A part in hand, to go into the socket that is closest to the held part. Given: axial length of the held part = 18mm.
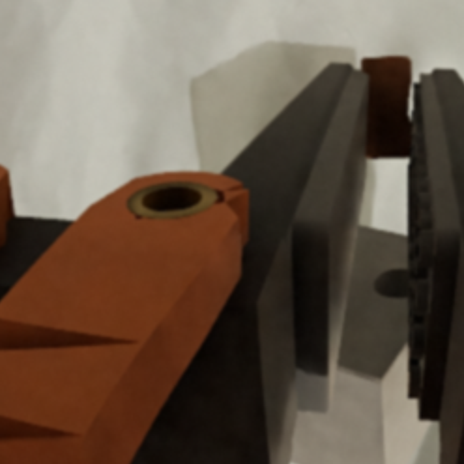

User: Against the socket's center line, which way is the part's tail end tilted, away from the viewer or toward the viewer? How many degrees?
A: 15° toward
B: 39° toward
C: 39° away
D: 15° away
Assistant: D
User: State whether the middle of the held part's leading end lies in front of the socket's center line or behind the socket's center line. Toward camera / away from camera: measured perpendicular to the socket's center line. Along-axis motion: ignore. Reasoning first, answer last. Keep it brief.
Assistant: Leading end at (389,159), socket at (400,283)
Gap along the axis ≈ 32.3 mm
Pushed straight in, it lands at (393,309)
Its miss has a component of 26.4 px toward the viewer
Scale that way ≈ 2.88 px/mm
Offset = 26.4 / 2.88 = 9.2 mm
Answer: In front
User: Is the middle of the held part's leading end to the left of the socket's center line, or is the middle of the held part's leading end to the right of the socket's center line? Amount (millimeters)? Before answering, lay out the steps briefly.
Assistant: Leading end at (389,159), socket at (400,283)
Gap along the axis ≈ 32.3 mm
Pushed straight in, it lands at (393,309)
Its miss has a component of 7.9 px to the left
Scale that way ≈ 4.92 px/mm
Offset = 7.9 / 4.92 = 1.6 mm
Answer: 1.6 mm left
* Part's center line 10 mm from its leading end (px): (387,101)
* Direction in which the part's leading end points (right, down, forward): [0.03, 0.98, 0.21]
